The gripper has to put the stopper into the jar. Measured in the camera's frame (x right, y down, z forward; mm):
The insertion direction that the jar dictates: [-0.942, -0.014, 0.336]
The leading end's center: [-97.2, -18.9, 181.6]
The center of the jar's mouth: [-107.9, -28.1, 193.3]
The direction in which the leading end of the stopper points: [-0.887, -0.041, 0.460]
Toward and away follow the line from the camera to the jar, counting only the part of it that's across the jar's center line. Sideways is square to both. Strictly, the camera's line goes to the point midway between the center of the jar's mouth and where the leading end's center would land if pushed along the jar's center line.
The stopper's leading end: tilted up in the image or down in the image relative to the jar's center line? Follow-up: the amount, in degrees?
up, 0.4°

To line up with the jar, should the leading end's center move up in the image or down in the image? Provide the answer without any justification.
up

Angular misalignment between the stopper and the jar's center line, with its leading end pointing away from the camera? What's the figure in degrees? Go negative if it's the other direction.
7.9

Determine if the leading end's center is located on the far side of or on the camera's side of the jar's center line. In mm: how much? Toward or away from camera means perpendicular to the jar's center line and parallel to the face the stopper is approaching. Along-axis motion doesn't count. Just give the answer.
camera's side, 9 mm
